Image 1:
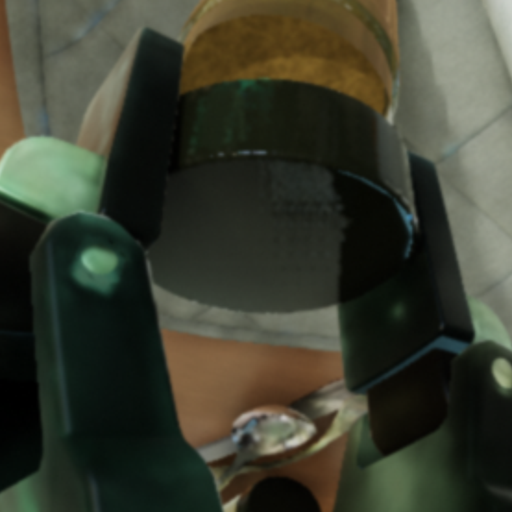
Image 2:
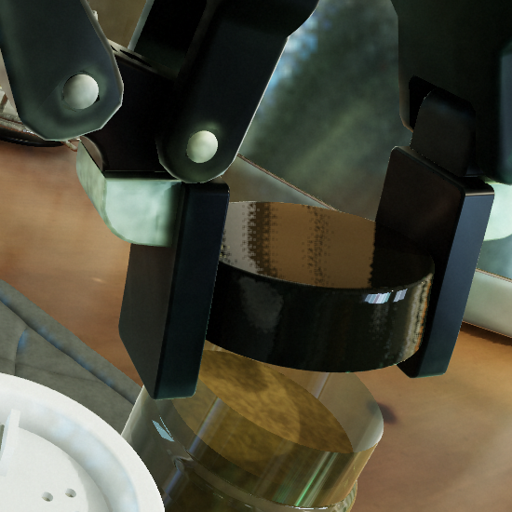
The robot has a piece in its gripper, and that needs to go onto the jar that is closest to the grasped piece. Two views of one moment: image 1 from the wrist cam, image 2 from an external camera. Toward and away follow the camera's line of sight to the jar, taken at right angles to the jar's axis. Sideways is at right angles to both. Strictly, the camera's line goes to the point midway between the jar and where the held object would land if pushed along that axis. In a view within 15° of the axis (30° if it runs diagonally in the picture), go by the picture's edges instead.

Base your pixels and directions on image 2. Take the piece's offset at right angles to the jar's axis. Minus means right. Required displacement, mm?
-3 mm
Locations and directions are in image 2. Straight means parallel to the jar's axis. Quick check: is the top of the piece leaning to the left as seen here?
Yes.
